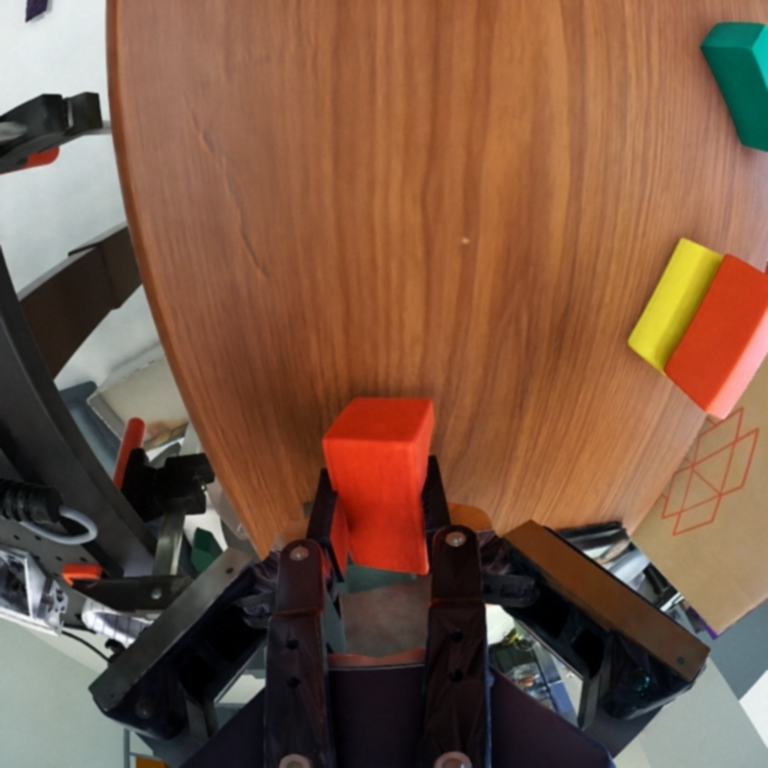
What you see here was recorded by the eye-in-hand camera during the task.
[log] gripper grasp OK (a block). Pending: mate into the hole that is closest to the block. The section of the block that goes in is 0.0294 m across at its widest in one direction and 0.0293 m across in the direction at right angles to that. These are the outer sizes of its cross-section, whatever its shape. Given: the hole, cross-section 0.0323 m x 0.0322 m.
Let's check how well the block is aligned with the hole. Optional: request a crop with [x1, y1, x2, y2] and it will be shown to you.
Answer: [260, 390, 540, 670]
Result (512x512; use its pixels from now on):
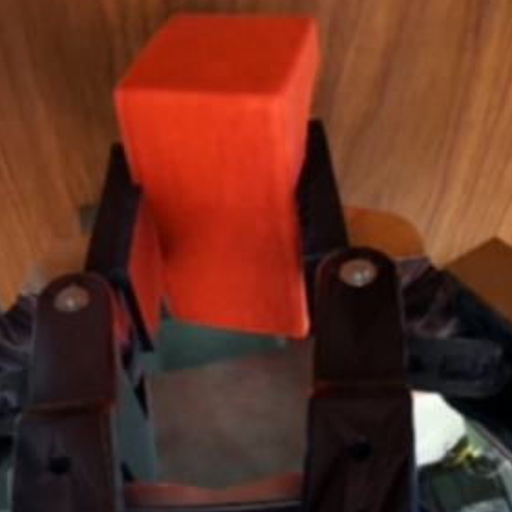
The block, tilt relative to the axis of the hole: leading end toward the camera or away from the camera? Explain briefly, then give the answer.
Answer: If it were straight, the block would be seen about 29° from end-on
It's seen about 42° from end-on
Its back end leans 42 - 29 = 13° away from the camera, so its leading end points toward the camera
Answer: Toward
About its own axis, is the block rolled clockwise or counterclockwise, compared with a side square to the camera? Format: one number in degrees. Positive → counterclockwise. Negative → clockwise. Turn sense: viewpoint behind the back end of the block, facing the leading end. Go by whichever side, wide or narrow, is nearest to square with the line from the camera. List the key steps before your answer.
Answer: Across its leading end, its midline runs from [192, 274] to [319, 289]
Square to the camera, that would run from [188, 291] to [320, 271]
So it's rolled about 21° clockwise
Answer: -21
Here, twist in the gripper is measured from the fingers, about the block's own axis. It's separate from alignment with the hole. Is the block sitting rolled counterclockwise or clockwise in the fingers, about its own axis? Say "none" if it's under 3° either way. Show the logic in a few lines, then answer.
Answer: Across its leading end, its midline runs from [192, 274] to [319, 289]
Square in the fingers, that would run from [188, 288] to [320, 275]
So it's rolled about 17° clockwise
Answer: Clockwise
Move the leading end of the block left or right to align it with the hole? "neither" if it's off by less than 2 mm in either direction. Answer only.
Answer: Left
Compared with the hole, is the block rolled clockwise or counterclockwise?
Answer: Clockwise
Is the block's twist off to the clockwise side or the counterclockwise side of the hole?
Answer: clockwise
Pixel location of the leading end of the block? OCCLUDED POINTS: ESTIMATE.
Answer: [254, 282]
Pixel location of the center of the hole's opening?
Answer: [203, 300]
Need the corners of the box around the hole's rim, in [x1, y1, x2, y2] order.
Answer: [127, 230, 288, 375]
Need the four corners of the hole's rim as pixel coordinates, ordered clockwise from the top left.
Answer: [127, 257], [255, 230], [288, 344], [144, 375]
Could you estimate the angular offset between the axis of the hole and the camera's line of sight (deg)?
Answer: 29
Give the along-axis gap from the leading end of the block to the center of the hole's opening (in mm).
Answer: 7.4
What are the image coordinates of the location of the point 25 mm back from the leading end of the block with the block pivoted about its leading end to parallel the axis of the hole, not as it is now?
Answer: [245, 220]
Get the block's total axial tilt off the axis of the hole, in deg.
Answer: 13
